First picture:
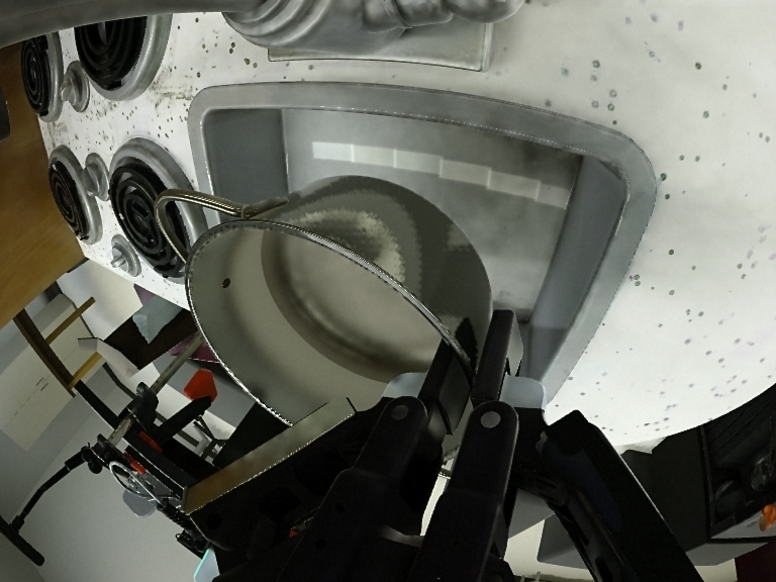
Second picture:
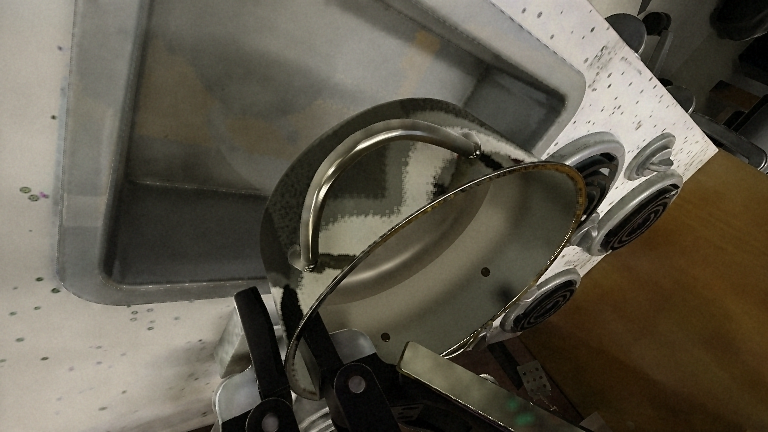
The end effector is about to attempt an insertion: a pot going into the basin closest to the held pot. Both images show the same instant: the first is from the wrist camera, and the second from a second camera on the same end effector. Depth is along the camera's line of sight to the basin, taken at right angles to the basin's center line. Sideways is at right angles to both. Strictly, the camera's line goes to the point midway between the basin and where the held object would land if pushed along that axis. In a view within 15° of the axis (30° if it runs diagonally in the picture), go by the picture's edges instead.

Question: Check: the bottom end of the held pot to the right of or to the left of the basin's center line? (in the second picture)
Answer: left
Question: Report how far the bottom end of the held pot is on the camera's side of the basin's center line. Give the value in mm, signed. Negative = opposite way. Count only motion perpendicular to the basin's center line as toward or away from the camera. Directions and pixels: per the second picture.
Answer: 8.2
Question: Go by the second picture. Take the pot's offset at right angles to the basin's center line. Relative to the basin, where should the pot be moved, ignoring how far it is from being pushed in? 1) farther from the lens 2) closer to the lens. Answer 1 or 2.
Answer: 1
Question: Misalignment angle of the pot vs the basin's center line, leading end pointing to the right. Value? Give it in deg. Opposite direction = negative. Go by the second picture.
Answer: -1
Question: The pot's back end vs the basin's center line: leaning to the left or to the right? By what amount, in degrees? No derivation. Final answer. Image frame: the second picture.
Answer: 1° right
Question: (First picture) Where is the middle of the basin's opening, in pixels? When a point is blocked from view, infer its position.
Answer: (369, 261)
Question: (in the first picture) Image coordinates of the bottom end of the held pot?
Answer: (375, 282)
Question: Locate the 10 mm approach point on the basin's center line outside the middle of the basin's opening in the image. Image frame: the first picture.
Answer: (361, 271)
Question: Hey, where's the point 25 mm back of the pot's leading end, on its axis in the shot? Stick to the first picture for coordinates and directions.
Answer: (352, 315)
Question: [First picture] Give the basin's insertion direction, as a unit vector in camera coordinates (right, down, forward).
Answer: [0.37, -0.59, 0.72]
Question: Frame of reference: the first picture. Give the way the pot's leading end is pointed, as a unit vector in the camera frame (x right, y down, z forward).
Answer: [0.38, -0.59, 0.71]
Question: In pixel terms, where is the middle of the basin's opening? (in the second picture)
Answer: (379, 177)
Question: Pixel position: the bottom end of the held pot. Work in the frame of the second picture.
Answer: (376, 201)
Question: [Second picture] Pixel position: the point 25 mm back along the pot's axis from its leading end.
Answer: (402, 237)
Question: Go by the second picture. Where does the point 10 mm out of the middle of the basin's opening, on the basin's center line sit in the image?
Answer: (388, 189)
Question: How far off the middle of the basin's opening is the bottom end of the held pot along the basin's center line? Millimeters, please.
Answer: 18.5 mm
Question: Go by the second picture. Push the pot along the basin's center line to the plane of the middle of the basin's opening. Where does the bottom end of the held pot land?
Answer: (360, 179)
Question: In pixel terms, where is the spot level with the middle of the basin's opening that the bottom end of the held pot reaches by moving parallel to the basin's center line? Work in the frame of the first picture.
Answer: (389, 262)
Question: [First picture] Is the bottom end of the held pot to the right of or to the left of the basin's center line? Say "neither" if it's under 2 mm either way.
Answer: right
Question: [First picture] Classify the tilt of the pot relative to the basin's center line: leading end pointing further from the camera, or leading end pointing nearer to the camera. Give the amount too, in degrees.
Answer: 1° nearer
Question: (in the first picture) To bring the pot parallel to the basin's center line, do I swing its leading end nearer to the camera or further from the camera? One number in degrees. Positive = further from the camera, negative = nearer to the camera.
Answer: 1
